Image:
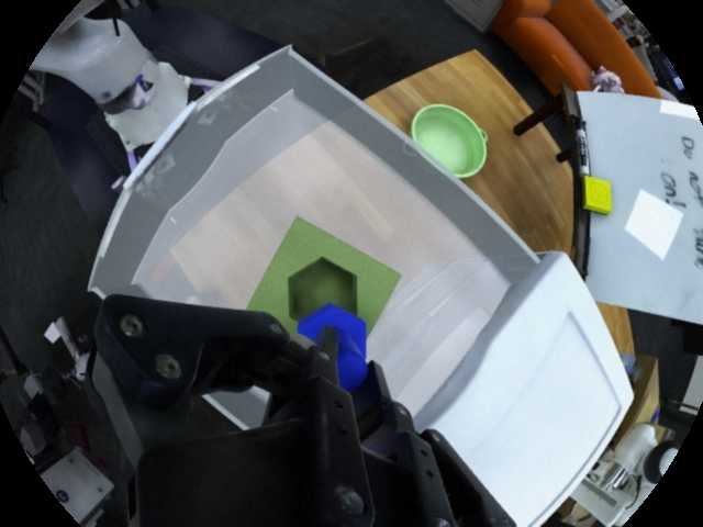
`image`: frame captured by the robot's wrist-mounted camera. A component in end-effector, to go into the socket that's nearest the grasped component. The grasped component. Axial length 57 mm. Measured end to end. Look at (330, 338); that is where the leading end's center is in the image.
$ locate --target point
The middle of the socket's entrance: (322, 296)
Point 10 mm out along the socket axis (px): (322, 298)
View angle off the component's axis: 19°
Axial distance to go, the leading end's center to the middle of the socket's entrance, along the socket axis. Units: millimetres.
Unclear when looking along the axis: about 0 to 11 mm. A look from the side would help.
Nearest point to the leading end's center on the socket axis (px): (322, 297)
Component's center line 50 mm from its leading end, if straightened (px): (333, 363)
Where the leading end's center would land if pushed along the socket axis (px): (330, 336)
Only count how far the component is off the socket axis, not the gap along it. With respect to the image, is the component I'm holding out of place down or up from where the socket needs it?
down
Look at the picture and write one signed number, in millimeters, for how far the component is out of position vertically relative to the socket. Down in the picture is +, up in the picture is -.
+27.9 mm
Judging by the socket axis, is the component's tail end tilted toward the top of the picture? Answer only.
No
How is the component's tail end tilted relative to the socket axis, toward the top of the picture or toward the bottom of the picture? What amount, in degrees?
Down, 3°
